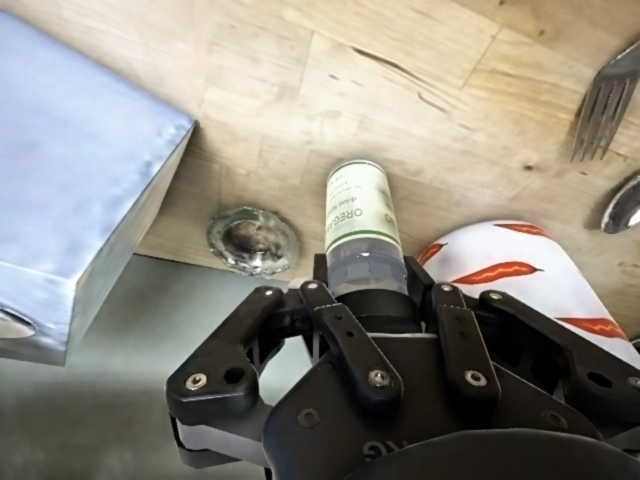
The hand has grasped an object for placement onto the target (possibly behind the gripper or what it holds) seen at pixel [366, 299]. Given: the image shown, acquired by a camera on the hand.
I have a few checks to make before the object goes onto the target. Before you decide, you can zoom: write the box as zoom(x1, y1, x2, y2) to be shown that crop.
zoom(310, 250, 450, 390)
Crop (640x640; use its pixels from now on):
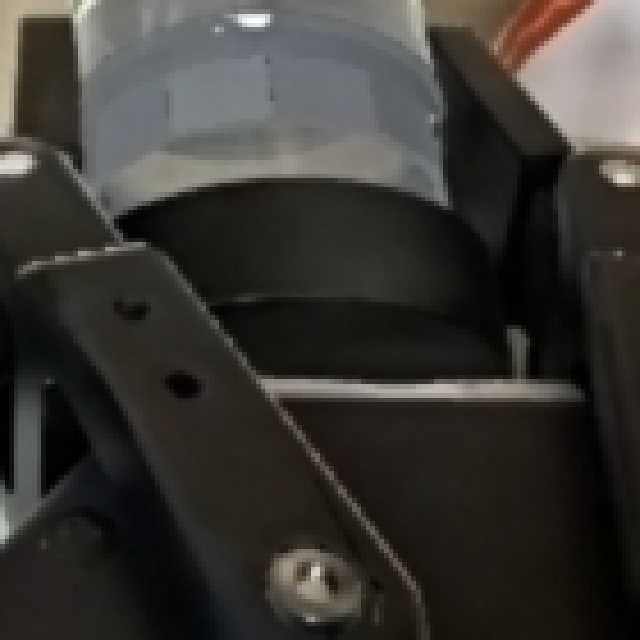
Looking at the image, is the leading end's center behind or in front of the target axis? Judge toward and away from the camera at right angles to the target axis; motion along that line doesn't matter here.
Behind
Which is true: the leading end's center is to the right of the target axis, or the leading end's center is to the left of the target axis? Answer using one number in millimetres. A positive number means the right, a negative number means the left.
+0.3
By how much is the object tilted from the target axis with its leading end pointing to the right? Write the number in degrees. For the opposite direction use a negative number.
-0.8
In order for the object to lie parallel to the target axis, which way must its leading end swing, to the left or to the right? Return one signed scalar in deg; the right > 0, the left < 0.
+0.8
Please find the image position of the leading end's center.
(269, 289)
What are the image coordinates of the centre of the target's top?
(260, 224)
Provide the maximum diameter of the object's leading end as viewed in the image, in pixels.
435 px
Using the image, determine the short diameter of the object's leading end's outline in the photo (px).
201 px
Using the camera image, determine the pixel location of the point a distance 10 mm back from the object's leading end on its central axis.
(280, 371)
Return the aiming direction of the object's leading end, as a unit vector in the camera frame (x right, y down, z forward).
[0.00, -0.75, 0.66]
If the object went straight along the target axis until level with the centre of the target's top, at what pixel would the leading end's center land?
(264, 238)
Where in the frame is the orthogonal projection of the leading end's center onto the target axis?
(265, 275)
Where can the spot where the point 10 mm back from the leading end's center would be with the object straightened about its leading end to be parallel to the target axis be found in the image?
(278, 371)
